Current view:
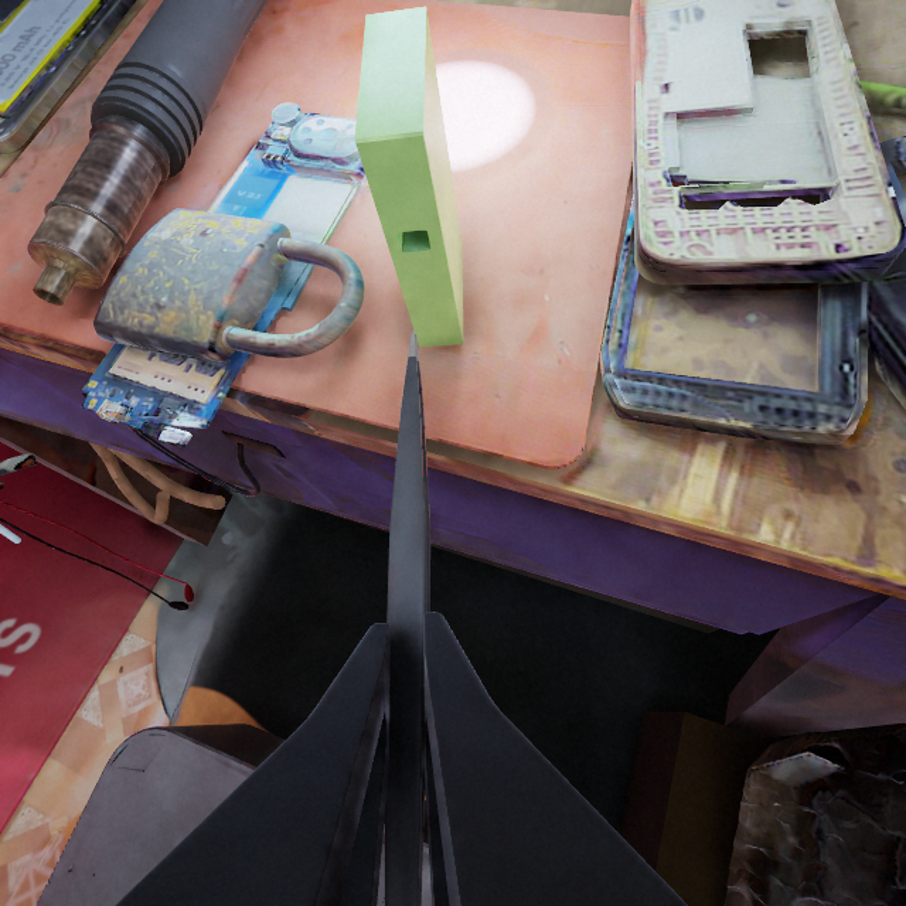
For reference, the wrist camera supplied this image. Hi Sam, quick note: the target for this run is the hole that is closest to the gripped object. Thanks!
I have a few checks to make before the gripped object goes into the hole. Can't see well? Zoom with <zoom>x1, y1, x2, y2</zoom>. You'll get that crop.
<zoom>270, 210, 550, 490</zoom>
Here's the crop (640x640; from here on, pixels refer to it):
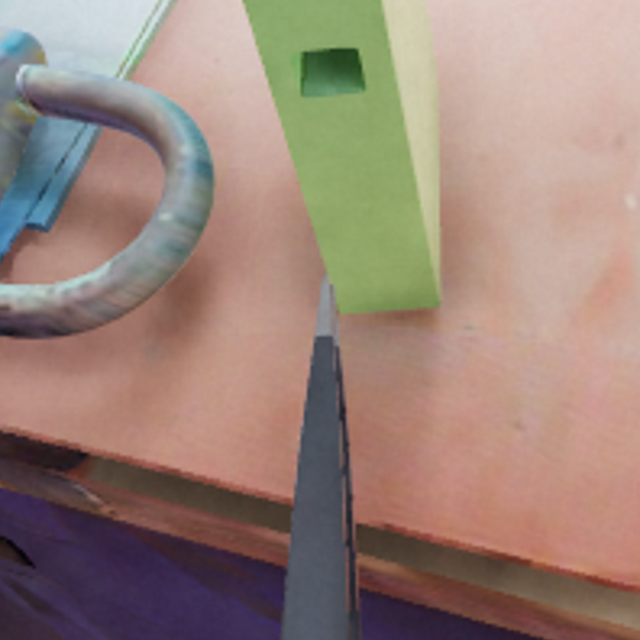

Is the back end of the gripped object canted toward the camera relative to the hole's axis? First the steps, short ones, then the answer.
If it were straight, the gripped object would be seen about 54° from end-on
It's seen about 59° from end-on
Its back end leans 59 - 54 = 5° away from the camera, so its leading end points toward the camera
Answer: No

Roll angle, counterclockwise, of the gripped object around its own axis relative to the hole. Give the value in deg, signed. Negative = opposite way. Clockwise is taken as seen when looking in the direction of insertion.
6

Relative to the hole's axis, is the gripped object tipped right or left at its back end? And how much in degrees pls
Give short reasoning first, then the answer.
Leading end at (328, 280)
30 mm back along its center line: (322, 568)
If it were straight, that would be at (321, 558)
The difference has a component of 1.3 px right
At about 11.08 px/mm, that's 1.3 / 11.08 = 0.1 mm
Its back end leans asin(0.1 / 30) = 0° that way
Answer: 0°

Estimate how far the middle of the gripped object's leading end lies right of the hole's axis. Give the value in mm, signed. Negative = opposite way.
0.6

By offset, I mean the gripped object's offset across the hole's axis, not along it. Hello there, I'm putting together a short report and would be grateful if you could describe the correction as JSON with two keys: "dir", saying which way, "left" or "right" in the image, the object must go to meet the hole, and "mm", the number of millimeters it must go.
{"dir": "left", "mm": 0.6}

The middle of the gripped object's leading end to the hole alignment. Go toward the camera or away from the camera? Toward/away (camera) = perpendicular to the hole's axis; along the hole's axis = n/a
Toward

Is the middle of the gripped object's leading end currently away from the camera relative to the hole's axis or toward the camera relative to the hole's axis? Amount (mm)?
Away, 2.2 mm
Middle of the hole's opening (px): (328, 73)
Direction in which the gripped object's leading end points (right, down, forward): [0.00, -0.95, 0.33]
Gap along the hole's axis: 24.5 mm
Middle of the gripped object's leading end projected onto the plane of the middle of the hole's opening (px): (333, 88)
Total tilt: 5°
